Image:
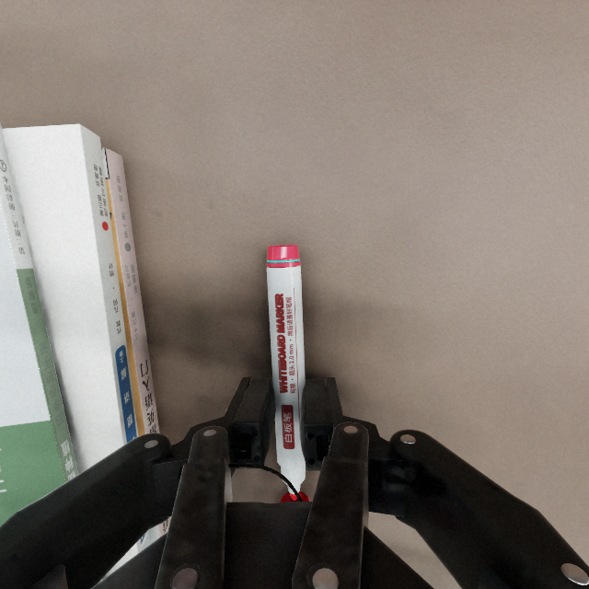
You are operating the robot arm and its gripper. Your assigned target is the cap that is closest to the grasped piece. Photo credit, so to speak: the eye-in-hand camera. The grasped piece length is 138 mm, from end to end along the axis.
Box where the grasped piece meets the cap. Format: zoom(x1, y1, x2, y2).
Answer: zoom(250, 440, 350, 540)
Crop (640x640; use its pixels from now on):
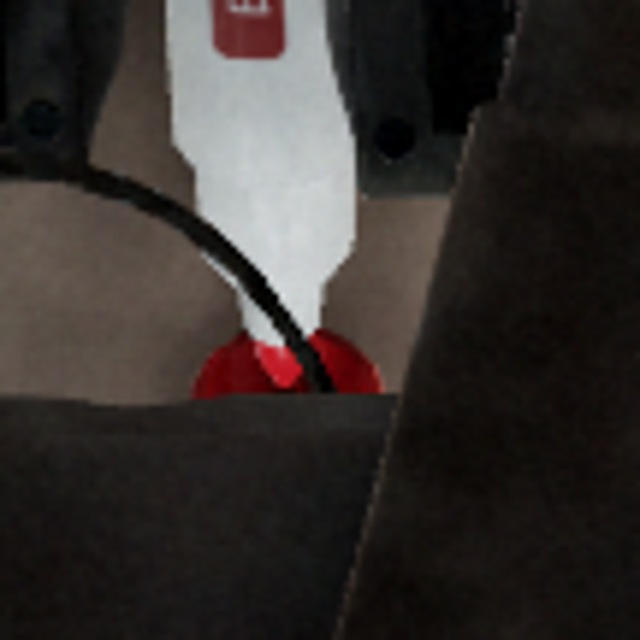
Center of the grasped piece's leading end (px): [284, 379]
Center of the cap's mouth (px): [285, 391]
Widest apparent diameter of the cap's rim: 161 px
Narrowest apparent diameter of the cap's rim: 119 px
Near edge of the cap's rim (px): [288, 453]
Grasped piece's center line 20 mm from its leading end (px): [275, 170]
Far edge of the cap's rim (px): [282, 333]
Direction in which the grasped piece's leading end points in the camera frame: [0.04, 0.98, 0.17]
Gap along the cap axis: 2.4 mm
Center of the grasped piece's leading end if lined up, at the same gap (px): [284, 365]
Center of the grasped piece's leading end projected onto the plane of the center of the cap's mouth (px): [286, 405]
